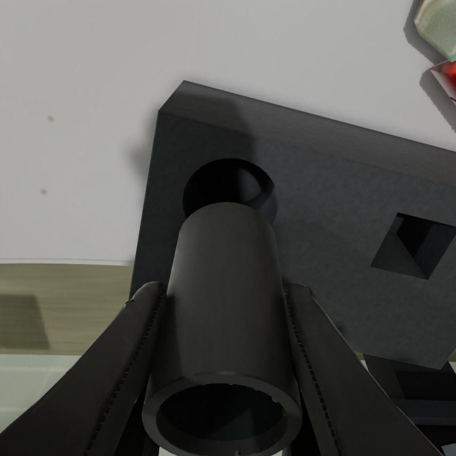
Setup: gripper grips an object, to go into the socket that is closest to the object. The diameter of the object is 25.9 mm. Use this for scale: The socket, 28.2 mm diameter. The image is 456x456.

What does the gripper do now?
Swing the object's tail end 4 deg towards the camera, pivoting on its leading end. Move the object 5 mm towards the camera. Then guide it straight in.
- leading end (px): (226, 243)
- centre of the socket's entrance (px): (230, 204)
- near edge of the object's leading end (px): (229, 201)
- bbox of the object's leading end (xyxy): [178, 201, 275, 280]
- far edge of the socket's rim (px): (227, 245)
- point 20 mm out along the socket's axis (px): (228, 238)
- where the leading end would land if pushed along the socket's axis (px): (228, 218)
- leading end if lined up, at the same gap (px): (228, 228)
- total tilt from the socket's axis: 4 deg
